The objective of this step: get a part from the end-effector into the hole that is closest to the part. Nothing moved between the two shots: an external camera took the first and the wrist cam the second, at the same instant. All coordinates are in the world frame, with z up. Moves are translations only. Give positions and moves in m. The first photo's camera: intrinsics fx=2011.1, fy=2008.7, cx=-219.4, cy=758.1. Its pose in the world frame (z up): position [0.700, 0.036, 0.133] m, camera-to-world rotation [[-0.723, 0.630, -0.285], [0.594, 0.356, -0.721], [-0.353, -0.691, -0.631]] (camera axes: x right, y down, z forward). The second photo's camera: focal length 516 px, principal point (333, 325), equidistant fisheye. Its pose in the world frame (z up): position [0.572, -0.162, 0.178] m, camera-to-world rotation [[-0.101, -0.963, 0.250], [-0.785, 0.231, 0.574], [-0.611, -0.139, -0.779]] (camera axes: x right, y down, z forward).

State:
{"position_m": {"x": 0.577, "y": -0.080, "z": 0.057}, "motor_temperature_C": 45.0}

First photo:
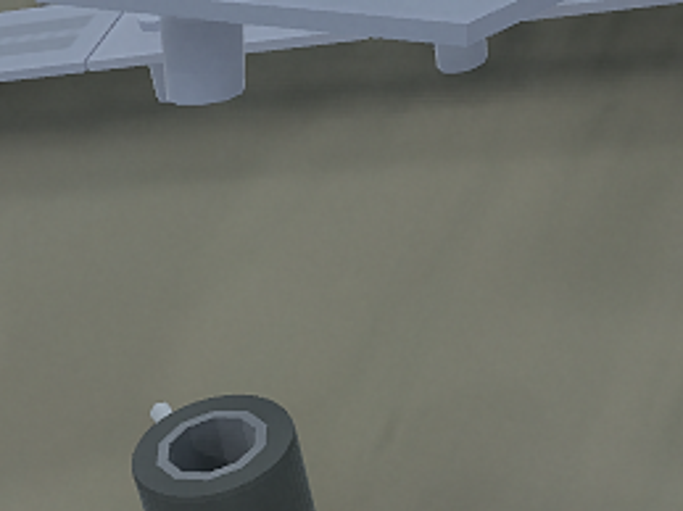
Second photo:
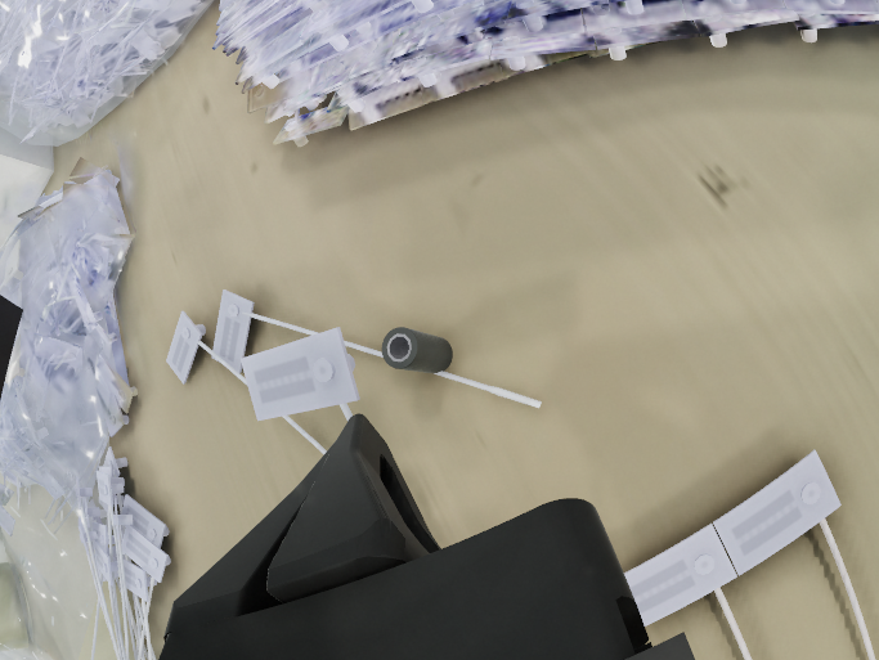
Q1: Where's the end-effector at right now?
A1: {"x": 0.577, "y": -0.080, "z": 0.057}
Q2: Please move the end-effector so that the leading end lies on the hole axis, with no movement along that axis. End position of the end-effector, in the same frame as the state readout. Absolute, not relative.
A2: {"x": 0.585, "y": -0.081, "z": 0.057}
